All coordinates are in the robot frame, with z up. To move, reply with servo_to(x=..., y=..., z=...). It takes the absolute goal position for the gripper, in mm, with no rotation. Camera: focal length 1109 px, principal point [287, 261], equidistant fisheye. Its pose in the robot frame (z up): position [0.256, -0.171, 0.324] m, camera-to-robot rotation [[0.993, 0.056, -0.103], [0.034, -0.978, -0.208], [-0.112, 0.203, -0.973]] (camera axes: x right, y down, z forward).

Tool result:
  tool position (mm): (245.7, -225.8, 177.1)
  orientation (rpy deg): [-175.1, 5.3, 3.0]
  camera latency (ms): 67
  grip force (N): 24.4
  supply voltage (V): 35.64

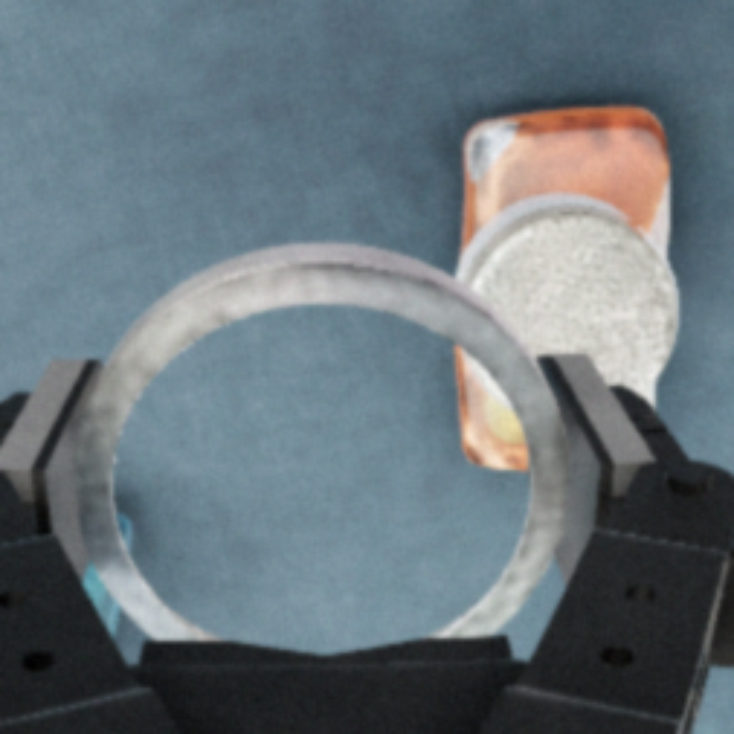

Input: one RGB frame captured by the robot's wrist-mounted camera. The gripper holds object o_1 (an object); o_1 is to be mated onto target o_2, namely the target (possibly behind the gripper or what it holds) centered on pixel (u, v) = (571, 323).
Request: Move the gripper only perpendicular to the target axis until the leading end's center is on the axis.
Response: servo_to(x=298.6, y=-239.5, z=177.1)
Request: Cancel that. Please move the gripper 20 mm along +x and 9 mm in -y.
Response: servo_to(x=265.7, y=-234.8, z=177.1)
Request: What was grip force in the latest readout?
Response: 24.4 N
